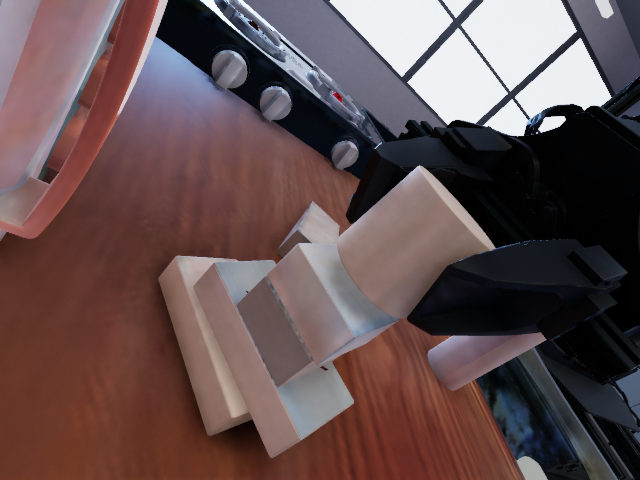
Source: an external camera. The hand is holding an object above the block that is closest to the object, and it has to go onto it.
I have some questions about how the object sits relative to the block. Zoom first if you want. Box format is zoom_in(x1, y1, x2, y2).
zoom_in(180, 120, 460, 400)
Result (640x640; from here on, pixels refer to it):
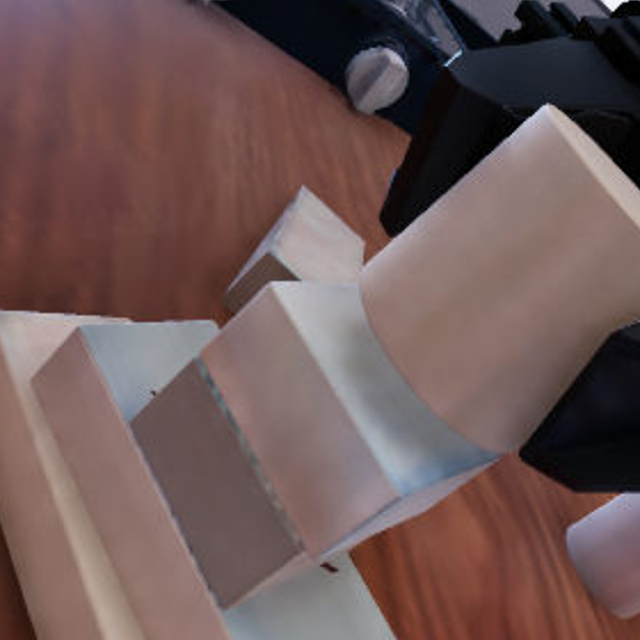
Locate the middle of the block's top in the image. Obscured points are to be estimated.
(393, 372)
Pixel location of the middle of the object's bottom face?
(441, 353)
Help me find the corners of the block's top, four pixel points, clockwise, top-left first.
(268, 278), (387, 282), (505, 456), (402, 498)
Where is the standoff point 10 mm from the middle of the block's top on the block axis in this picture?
(448, 327)
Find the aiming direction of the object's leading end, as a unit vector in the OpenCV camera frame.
[-0.68, 0.62, 0.39]
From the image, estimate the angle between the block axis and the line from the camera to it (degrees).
64 degrees
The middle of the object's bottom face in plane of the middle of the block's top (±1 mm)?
No
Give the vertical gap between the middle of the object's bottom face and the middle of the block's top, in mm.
7.3 mm
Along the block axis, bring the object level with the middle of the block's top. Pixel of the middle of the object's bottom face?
(401, 386)
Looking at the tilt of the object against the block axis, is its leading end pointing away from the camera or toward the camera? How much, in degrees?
Toward, 2 degrees
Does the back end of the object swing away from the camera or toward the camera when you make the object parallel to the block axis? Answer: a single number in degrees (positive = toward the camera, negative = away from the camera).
2
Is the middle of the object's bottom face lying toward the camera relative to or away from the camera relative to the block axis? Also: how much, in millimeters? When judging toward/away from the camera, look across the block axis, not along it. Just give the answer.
Toward, 0.7 mm
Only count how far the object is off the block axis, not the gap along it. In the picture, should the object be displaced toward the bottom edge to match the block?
No
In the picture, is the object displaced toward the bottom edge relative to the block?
Yes
